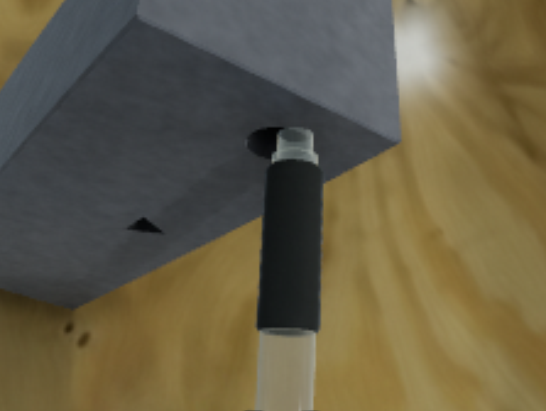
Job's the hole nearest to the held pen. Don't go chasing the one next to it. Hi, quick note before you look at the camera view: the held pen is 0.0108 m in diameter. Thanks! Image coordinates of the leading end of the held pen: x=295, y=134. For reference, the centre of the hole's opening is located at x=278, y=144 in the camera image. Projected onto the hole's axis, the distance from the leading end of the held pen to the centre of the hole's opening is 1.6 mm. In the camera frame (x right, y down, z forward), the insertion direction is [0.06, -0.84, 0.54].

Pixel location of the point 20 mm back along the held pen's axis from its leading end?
x=291, y=237

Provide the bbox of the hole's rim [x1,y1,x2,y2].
[245, 127, 310, 160]

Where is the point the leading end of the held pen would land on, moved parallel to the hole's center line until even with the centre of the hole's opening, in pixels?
x=295, y=127

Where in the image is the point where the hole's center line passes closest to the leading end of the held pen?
x=277, y=151

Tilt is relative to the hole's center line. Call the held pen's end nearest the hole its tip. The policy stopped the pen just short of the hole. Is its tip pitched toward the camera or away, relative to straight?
Its tip is pitched toward the camera.

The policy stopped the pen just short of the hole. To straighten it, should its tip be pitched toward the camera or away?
Its tip should be pitched away from the camera.

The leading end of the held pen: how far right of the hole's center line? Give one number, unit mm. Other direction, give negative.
3

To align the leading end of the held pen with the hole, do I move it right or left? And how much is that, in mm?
3 mm left

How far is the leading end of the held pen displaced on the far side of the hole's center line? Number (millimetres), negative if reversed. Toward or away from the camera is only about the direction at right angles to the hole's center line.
-6

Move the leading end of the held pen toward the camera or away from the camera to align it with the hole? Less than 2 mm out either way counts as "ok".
away
